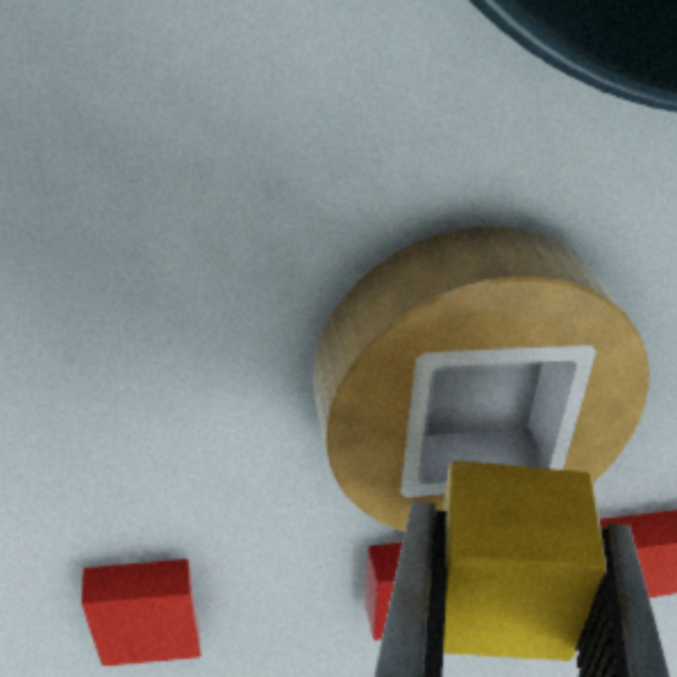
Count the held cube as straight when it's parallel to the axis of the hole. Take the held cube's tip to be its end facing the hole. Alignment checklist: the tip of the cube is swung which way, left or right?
right
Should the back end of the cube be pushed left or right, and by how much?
Right, 13°
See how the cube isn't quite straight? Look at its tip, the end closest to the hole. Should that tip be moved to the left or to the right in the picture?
Left
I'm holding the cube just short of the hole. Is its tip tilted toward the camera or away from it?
Away from the camera.
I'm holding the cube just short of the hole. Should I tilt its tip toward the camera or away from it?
Toward the camera.
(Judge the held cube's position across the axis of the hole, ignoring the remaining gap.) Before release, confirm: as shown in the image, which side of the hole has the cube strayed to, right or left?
Left
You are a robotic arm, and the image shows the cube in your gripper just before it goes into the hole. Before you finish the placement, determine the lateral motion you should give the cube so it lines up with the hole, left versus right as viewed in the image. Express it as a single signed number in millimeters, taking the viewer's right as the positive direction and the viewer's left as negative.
+4.6 mm
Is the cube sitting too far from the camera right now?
Yes
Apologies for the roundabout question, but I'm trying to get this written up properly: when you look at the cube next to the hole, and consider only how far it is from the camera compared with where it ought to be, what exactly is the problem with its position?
It's too far from the camera
